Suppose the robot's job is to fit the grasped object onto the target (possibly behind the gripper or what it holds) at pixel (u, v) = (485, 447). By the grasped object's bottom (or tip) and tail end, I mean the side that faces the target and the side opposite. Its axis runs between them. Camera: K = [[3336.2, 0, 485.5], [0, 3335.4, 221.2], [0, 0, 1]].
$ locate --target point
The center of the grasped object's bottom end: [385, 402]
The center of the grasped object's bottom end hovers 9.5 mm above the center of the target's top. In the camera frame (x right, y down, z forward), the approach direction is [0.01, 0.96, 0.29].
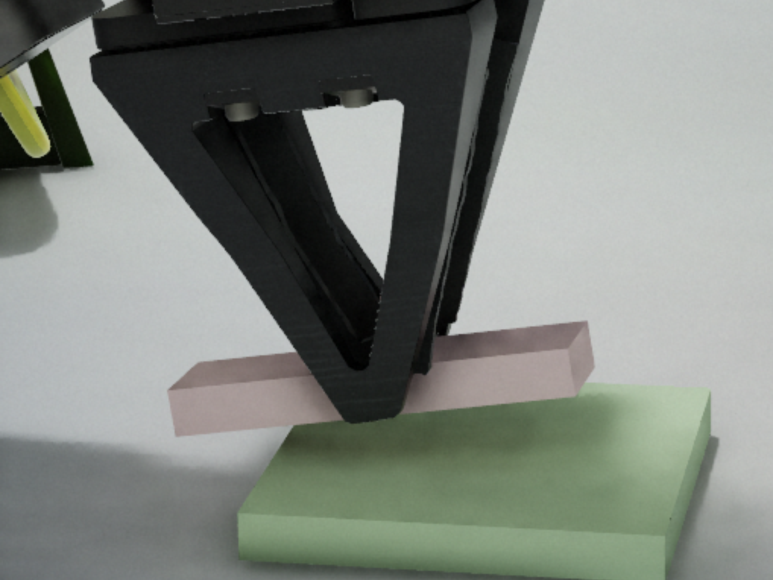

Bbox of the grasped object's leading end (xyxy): [175, 367, 595, 437]
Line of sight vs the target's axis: 69 degrees
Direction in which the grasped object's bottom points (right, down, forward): [0.16, 0.97, 0.20]
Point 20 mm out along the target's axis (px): [484, 345]
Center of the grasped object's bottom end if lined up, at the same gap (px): [484, 399]
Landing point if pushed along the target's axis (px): [386, 450]

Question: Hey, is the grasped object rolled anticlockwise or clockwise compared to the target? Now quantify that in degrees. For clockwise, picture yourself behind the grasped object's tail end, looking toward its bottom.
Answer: Clockwise, 2 degrees

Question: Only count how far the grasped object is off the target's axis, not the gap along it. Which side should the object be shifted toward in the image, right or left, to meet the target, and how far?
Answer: Right, 18.3 mm

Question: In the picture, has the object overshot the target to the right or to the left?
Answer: It has overshot to the left.

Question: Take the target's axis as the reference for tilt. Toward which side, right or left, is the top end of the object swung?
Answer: left

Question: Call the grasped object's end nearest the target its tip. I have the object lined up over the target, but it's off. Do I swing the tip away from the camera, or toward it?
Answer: Away from the camera.

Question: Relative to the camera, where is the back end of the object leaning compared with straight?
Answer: Away from the camera

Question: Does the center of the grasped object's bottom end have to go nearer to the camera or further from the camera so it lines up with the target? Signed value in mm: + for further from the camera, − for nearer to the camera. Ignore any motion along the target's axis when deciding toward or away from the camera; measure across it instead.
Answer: 0.6
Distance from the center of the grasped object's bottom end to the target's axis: 18.4 mm
